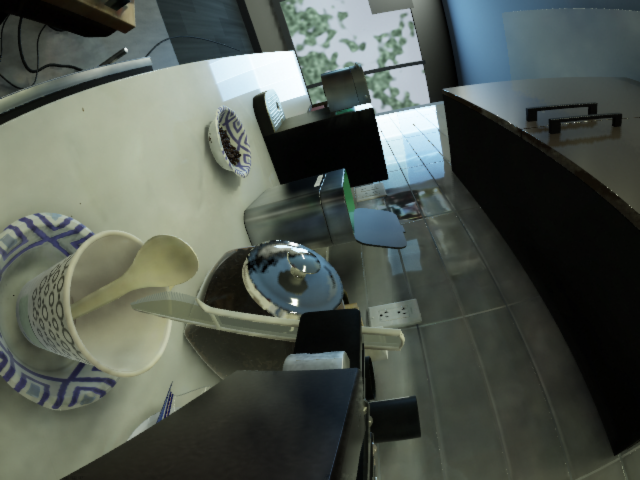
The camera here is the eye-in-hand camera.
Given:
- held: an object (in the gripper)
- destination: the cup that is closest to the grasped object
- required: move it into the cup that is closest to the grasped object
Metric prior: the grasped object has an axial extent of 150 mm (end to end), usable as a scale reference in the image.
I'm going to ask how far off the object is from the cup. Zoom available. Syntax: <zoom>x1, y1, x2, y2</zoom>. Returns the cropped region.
<zoom>10, 180, 280, 450</zoom>
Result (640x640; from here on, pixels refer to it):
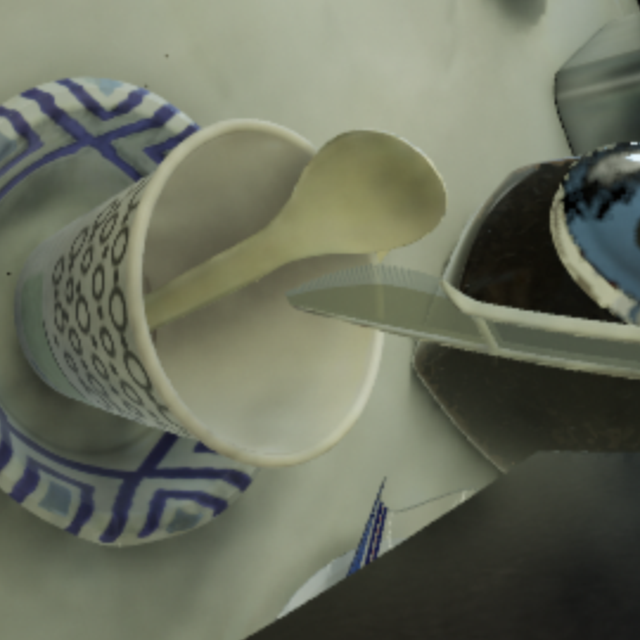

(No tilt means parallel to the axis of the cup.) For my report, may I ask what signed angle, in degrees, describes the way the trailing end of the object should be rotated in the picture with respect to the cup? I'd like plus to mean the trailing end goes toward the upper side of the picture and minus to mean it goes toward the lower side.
+12°

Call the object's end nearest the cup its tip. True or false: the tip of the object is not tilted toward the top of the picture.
False

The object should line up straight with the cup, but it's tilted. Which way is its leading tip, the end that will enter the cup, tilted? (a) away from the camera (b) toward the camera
a

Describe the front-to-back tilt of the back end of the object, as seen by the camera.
Leaning toward the camera
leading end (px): [286, 298]
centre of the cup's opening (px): [276, 292]
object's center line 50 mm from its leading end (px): [423, 329]
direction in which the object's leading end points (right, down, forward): [-0.94, 0.00, 0.35]
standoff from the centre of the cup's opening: 3.2 mm
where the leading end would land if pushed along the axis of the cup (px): [278, 299]
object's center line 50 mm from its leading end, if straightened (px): [439, 276]
